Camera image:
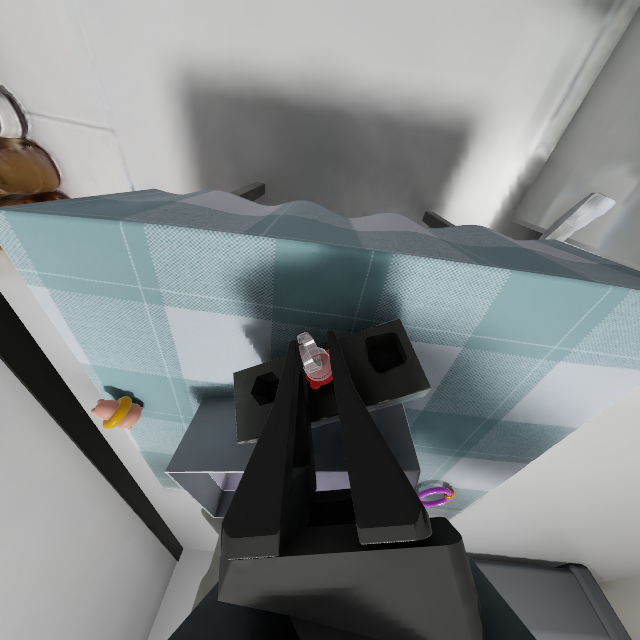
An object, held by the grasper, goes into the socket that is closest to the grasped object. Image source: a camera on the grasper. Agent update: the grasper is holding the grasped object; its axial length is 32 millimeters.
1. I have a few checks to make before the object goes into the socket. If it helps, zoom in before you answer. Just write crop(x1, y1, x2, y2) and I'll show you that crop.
crop(270, 330, 370, 430)
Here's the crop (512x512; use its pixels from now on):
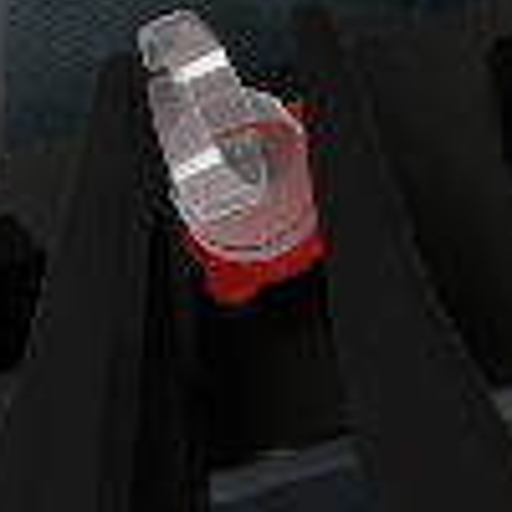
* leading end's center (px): [267, 200]
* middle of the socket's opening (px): [272, 207]
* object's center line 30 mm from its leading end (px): [171, 75]
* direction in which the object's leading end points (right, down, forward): [0.31, 0.55, 0.78]
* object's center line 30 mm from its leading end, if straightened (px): [184, 124]
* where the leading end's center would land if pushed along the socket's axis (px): [274, 207]

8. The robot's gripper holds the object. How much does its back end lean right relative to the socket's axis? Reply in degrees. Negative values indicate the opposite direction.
-3

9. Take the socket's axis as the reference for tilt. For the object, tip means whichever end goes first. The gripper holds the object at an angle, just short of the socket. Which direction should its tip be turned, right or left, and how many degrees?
Left, 3 degrees

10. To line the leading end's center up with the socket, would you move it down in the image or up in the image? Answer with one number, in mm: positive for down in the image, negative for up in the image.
0.0

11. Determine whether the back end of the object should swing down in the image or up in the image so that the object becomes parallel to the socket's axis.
down

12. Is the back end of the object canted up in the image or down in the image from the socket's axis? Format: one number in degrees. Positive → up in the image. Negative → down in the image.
10
